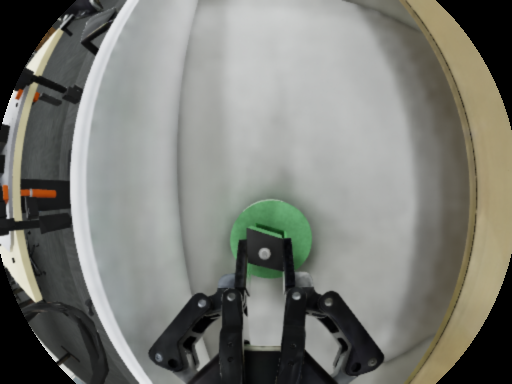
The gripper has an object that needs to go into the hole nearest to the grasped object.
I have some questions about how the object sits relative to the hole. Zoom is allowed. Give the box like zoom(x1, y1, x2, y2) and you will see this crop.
zoom(220, 190, 320, 290)
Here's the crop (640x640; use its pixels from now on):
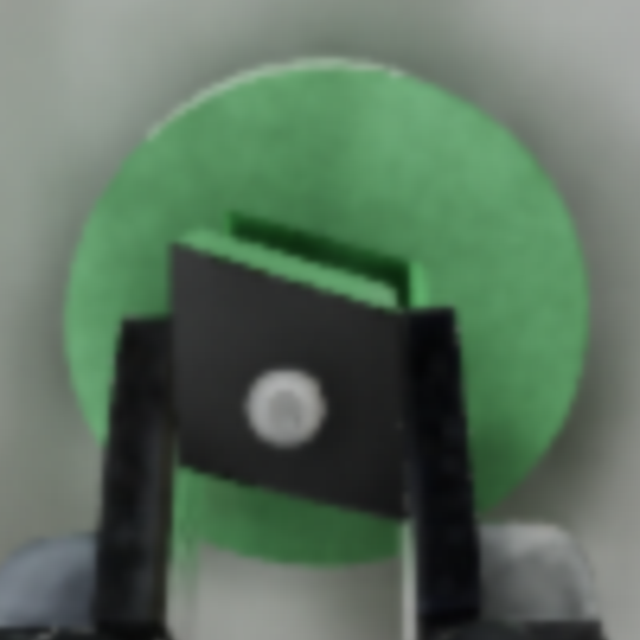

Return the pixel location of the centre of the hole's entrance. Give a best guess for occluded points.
[331, 333]

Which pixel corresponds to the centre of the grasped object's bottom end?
[300, 349]

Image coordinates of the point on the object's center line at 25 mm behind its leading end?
[291, 387]

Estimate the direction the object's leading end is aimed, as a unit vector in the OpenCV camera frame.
[0.10, 0.12, 0.99]

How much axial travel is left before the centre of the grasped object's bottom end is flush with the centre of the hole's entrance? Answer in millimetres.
Can't tell exactly at this size: about 0 to 14 mm. A closer look would settle it.

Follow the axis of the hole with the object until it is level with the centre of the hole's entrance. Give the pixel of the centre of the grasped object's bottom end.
[298, 328]

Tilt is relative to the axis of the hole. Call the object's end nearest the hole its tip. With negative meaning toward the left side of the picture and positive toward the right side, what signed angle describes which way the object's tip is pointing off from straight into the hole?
+3°

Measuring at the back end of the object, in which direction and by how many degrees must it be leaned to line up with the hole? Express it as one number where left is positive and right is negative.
-3°

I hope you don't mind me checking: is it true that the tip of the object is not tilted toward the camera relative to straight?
Yes

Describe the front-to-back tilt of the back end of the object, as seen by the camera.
Leaning toward the camera
